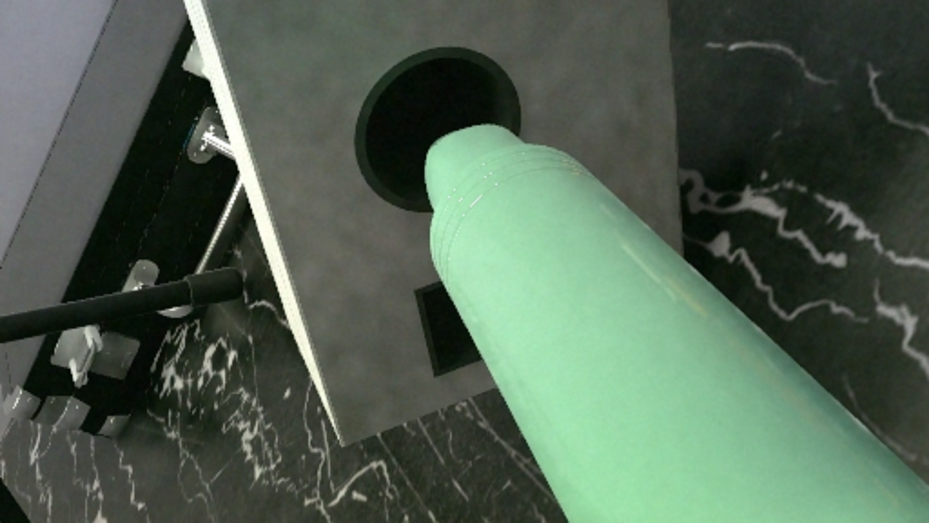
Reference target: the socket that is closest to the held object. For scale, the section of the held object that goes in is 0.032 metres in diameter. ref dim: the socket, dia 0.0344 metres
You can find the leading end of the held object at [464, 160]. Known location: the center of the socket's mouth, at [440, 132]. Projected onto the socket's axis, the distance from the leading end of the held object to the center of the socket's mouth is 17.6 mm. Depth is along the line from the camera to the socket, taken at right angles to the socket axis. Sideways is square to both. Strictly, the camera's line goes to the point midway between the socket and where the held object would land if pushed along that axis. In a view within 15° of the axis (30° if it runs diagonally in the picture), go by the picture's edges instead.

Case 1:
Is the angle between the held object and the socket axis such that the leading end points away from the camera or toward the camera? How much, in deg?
away, 7°
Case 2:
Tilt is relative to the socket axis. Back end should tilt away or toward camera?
away
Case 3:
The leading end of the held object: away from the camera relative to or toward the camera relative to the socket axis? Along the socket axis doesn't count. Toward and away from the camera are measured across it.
toward
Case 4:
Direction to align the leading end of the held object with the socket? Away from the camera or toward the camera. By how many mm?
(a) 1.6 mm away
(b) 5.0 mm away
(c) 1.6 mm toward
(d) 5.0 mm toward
a
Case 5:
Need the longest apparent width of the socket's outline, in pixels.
156 px
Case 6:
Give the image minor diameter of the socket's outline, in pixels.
134 px
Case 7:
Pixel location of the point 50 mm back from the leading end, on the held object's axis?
[542, 263]
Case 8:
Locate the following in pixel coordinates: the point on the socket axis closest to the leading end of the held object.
[469, 164]
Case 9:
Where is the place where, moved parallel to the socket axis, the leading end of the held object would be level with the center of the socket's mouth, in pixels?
[435, 128]
